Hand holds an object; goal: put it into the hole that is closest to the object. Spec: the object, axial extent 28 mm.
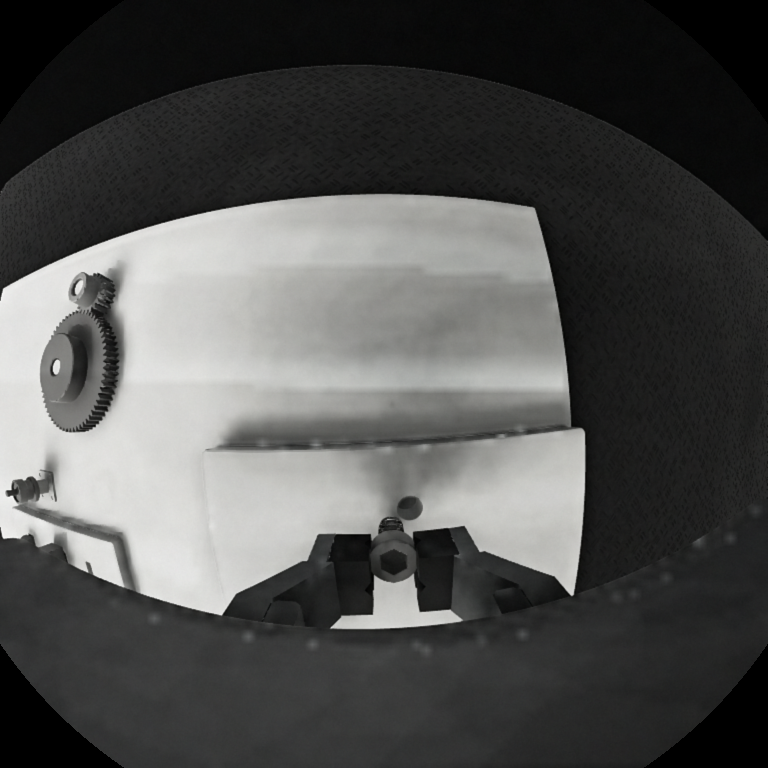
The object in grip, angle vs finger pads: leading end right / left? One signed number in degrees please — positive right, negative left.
0
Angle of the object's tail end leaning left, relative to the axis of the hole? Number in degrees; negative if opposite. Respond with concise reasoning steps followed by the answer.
Leading end at (390, 527)
20 mm back along its center line: (392, 549)
If it were straight, that would be at (396, 550)
The difference has a component of 3.6 px left
At about 3.58 px/mm, that's 3.6 / 3.58 = 1.0 mm
Its tail end leans asin(1.0 / 20) = 3° that way, so its leading end points right
Final answer: 3
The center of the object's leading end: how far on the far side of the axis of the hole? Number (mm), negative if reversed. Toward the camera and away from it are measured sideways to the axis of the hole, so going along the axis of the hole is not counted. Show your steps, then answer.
Leading end at (390, 527), hole at (410, 508)
Gap along the axis ≈ 4.3 mm
Pushed straight in, it lands at (389, 523)
Its miss has a component of 7.2 px away from the camera
Scale that way ≈ 2.63 px/mm
Offset = 7.2 / 2.63 = 2.7 mm
Final answer: 2.7
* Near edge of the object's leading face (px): (386, 516)
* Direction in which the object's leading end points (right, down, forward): [-0.01, 0.11, 0.99]
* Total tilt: 3°
